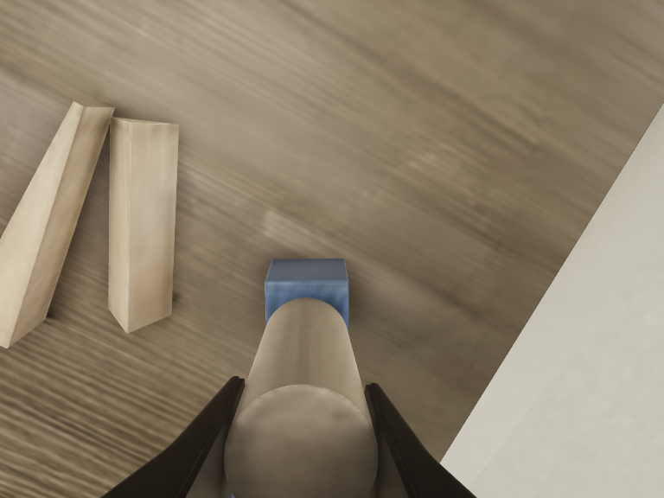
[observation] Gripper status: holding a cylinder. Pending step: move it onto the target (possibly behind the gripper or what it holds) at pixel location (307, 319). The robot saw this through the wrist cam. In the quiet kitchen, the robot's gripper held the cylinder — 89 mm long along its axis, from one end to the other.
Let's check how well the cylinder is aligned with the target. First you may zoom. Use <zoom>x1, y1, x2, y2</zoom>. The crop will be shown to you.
<zoom>110, 178, 430, 498</zoom>
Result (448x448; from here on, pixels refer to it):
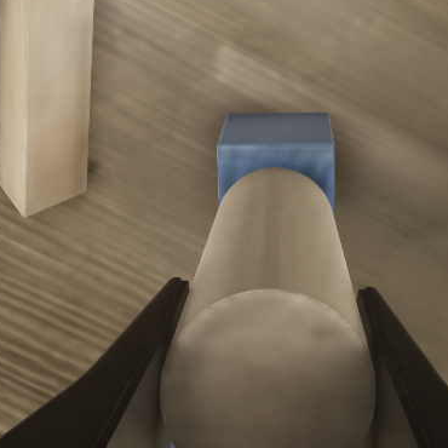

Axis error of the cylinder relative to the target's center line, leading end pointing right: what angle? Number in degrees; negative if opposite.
0

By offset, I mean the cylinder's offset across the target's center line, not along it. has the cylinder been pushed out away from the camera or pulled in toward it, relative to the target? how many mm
pushed out away from the camera, 5 mm

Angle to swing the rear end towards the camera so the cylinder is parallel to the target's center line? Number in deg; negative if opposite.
-9

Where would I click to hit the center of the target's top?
[276, 198]

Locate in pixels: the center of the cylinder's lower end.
[275, 225]

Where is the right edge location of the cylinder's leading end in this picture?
[333, 228]

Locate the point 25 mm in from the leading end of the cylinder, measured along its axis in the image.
[273, 254]

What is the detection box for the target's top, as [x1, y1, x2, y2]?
[215, 142, 334, 252]

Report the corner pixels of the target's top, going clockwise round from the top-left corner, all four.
[215, 144], [334, 142], [334, 250], [219, 252]

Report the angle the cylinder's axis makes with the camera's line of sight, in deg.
15

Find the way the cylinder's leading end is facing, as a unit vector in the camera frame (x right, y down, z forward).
[-0.04, -0.09, 0.99]

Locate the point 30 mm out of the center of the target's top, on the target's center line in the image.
[273, 250]

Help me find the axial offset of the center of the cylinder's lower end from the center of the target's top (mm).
4

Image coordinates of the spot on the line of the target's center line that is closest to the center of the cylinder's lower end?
[276, 204]

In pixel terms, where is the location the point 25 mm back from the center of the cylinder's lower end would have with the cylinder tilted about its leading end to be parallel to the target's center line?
[272, 271]

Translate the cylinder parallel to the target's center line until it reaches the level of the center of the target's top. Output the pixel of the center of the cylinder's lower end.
[275, 218]
